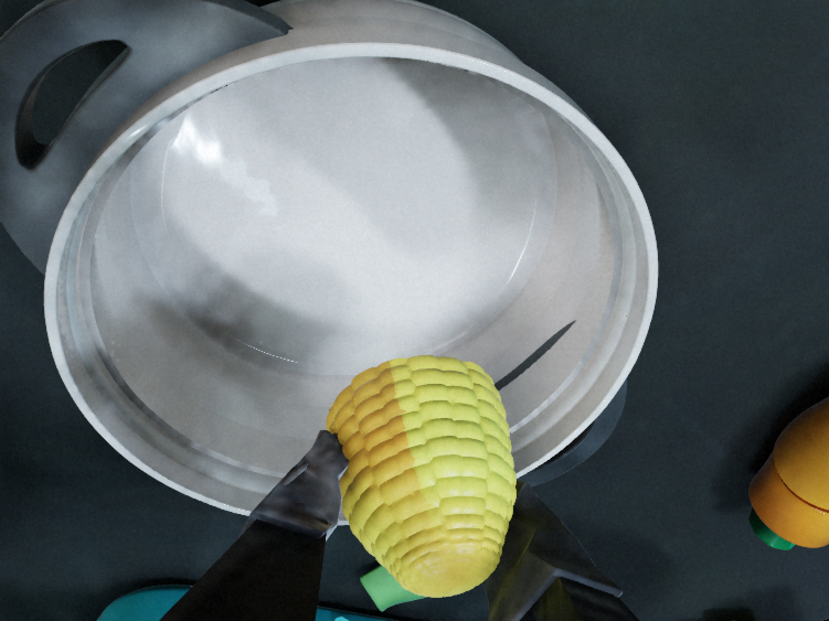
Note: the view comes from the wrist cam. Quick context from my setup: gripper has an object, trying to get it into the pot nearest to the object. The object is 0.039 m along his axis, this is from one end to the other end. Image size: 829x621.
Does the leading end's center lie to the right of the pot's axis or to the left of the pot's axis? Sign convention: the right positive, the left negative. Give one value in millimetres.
+6.3
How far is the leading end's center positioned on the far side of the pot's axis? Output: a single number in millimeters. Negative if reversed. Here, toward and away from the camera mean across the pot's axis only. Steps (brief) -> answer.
Leading end at [412, 409], pot at [371, 347]
Gap along the axis ≈ 1.8 mm
Pushed straight in, it lands at [411, 403]
Its miss has a component of 61.7 px further from the camera
Scale that way ≈ 3.51 px/mm
Offset = 61.7 / 3.51 = 17.6 mm
So: +17.6
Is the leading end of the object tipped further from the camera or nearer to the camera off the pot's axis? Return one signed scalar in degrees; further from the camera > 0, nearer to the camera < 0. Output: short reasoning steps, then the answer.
Leading end at [412, 409]
30 mm back along its center line: [441, 537]
If it were straight, that would be at [434, 531]
The difference has a component of 8.2 px further from the camera
At about 3.18 px/mm, that's 8.2 / 3.18 = 2.6 mm
Its back end leans asin(2.6 / 30) = 5° that way, so its leading end points nearer to the camera
So: -5
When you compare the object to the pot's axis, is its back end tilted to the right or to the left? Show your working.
Leading end at [412, 409]
30 mm back along its center line: [441, 537]
If it were straight, that would be at [434, 531]
The difference has a component of 5.7 px to the right
At about 5.56 px/mm, that's 5.7 / 5.56 = 1.0 mm
Its back end leans asin(1.0 / 30) = 2° that way, so its leading end points to the left
So: right
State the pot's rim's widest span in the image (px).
593 px
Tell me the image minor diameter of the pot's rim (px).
459 px
